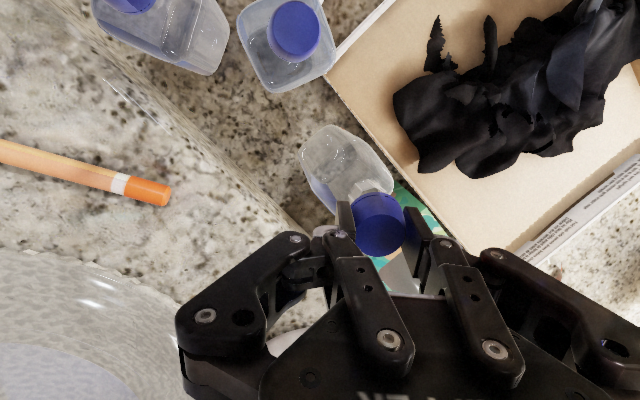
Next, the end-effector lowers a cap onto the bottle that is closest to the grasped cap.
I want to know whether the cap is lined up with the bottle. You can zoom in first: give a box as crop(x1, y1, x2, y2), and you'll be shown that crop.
crop(320, 140, 450, 270)
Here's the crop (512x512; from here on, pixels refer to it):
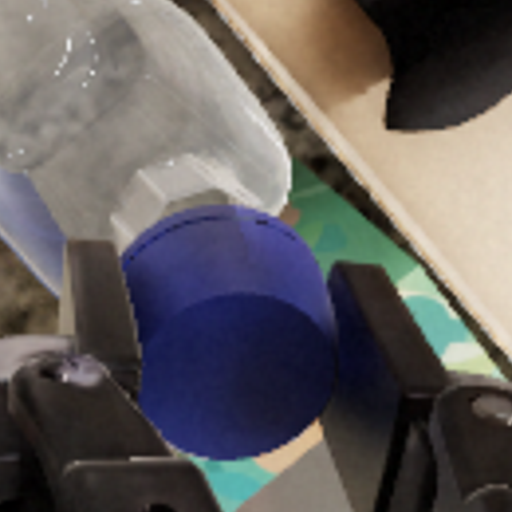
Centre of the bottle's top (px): (204, 249)
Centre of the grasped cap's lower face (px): (211, 302)
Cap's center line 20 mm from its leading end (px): (233, 373)
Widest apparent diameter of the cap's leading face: 223 px
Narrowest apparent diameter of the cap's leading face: 191 px
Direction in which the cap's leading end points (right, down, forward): [0.02, -0.41, 0.91]
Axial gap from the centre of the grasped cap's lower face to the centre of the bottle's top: 38.8 mm
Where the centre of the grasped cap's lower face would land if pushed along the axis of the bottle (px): (138, 218)
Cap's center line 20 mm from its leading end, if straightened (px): (262, 360)
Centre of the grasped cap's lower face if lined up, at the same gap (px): (289, 337)

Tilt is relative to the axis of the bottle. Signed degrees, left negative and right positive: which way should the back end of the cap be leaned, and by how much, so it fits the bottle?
+10°

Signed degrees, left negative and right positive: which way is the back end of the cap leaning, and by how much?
-10°

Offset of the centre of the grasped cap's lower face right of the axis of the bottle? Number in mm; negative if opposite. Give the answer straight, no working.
-12.3

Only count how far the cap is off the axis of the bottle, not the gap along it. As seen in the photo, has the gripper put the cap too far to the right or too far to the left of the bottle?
It has put it too far to the left.

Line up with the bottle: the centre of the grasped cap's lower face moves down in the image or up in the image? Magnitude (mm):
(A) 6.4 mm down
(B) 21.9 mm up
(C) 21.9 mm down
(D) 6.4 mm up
A

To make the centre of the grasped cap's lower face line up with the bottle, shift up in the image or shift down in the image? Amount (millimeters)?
Down, 6.4 mm

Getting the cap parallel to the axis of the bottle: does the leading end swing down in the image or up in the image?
Down

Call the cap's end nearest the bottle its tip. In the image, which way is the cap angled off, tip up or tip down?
Tip up
